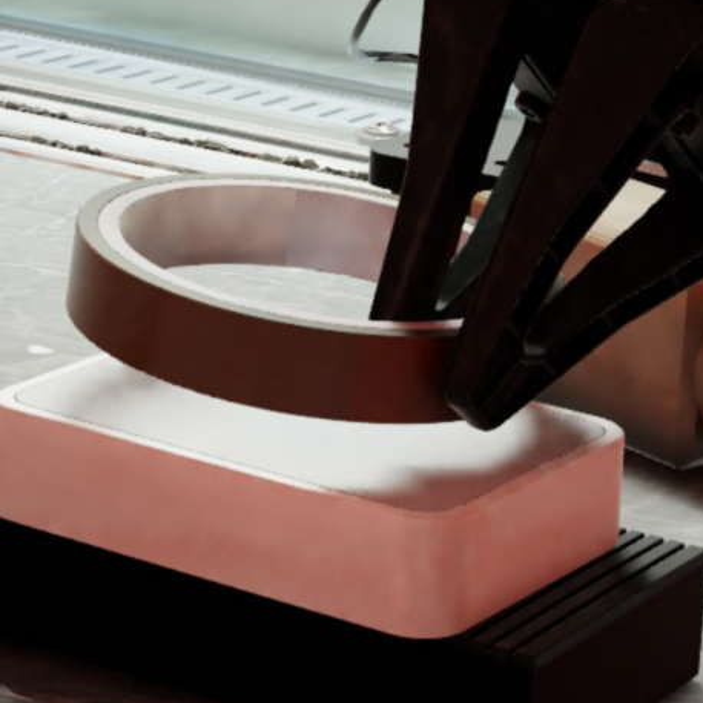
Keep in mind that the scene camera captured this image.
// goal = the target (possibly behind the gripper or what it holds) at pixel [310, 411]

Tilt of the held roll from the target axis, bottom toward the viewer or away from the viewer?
Away
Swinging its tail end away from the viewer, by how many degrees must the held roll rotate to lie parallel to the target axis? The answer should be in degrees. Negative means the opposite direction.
2
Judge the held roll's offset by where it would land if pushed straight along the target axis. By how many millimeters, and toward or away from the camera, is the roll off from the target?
8.4 mm away from the camera.
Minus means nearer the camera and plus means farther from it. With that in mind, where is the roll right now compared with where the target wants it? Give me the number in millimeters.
+8.4 mm
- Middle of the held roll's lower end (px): x=310, y=332
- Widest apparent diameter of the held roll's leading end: 491 px
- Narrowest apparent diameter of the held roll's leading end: 158 px
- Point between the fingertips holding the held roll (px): x=427, y=386
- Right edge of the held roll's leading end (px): x=552, y=367
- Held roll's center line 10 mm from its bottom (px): x=318, y=281
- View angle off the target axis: 72 degrees
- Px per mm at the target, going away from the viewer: 1.7
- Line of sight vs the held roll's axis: 71 degrees
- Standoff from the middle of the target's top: 12.5 mm
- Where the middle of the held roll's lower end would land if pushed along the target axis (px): x=307, y=397
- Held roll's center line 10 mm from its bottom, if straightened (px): x=313, y=280
